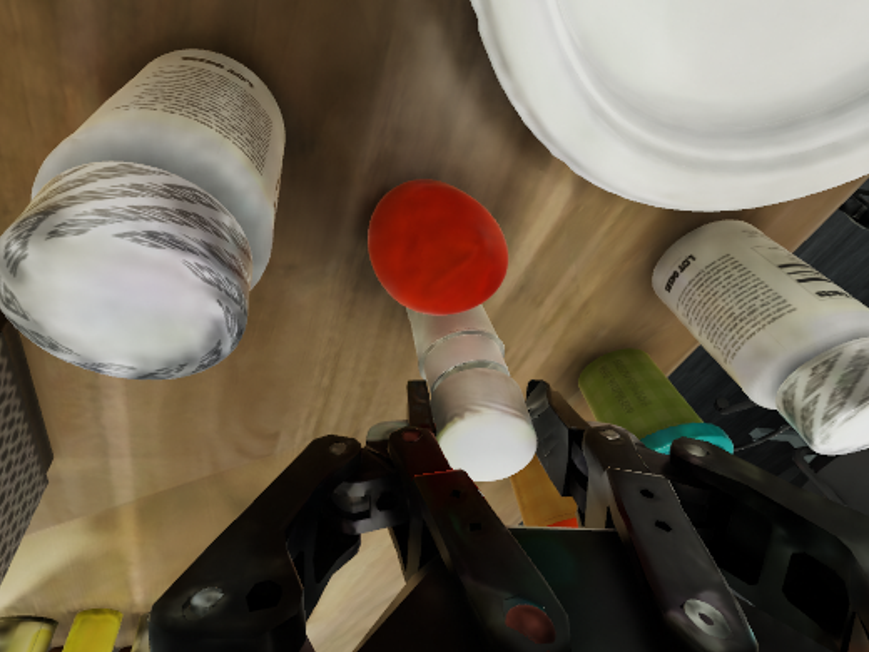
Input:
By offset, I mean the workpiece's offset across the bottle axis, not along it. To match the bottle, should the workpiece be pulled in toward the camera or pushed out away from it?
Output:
Pulled in
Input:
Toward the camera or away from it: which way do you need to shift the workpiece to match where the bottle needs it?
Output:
Toward
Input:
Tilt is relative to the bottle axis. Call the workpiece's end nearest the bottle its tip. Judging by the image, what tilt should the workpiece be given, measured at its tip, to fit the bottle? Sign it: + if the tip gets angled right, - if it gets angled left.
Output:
-3°
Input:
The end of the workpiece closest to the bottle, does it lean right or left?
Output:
It leans right.
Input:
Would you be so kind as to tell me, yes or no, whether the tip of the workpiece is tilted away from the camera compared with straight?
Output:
Yes
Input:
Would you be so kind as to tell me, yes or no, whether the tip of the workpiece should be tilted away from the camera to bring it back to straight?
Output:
No
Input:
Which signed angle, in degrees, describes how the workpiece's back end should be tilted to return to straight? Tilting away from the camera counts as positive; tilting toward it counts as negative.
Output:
+11°
